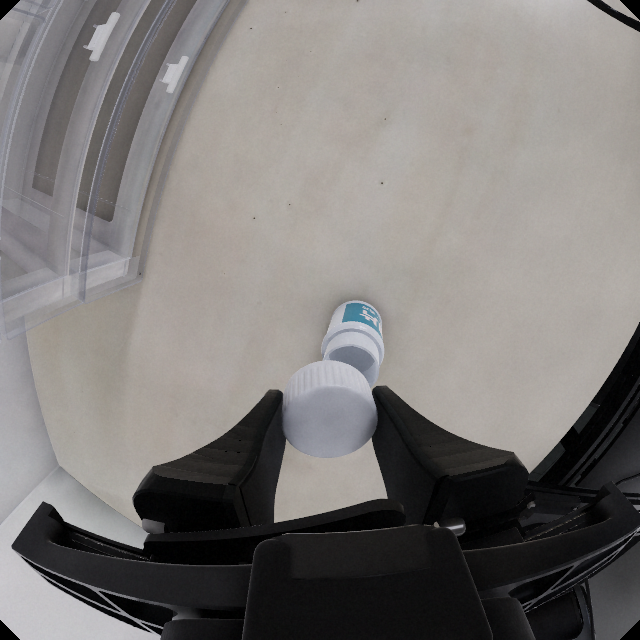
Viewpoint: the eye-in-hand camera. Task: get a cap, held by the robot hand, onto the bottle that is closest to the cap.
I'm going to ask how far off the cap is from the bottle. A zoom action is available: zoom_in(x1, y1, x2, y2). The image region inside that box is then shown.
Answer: zoom_in(240, 260, 430, 450)
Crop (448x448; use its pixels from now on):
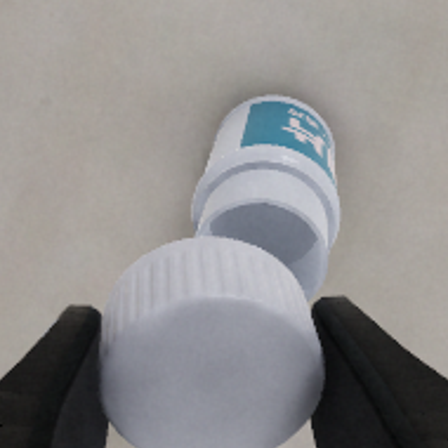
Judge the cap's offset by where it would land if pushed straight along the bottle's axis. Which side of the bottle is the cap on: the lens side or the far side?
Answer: the lens side
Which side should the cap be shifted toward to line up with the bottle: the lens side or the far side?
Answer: the far side
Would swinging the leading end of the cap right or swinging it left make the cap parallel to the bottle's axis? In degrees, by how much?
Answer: right, 11°
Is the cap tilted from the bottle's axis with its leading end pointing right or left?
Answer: left
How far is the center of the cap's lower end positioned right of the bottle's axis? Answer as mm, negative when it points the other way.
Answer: -8.1
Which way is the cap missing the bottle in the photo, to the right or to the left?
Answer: It's missing it to the left.
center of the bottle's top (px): (259, 260)
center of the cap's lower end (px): (205, 325)
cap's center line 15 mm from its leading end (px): (211, 379)
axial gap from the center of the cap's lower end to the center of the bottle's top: 37.4 mm
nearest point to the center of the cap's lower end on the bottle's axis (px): (244, 363)
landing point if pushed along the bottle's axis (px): (228, 228)
